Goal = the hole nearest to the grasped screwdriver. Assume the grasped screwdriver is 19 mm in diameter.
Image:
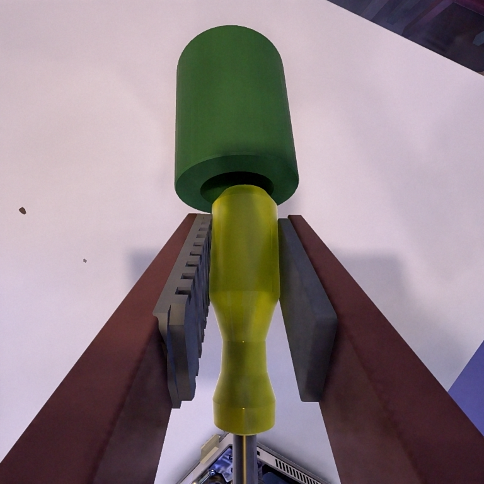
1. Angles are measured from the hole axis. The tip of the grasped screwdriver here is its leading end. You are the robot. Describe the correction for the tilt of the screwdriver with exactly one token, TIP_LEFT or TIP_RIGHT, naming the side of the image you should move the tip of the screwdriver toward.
TIP_LEFT
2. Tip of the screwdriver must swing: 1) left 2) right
1
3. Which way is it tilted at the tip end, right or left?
right
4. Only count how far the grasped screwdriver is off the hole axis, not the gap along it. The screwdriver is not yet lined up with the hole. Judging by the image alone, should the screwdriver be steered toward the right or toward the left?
Toward the left
